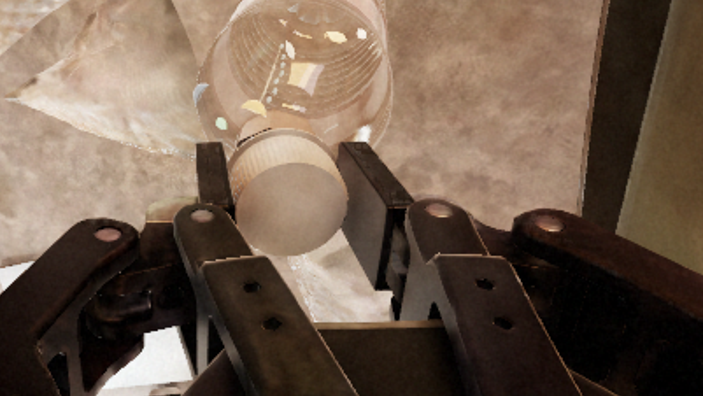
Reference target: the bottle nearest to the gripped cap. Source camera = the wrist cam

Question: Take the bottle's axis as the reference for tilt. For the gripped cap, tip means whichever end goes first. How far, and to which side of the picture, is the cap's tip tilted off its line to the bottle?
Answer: 15° to the left
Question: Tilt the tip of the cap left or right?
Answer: Right
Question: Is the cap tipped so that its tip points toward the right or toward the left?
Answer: Its tip points toward the left.
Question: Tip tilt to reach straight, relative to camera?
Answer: 5° toward the camera.
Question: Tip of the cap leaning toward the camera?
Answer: No
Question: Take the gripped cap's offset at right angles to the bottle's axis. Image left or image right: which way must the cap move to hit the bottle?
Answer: Image left
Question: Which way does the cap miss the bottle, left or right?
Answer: right
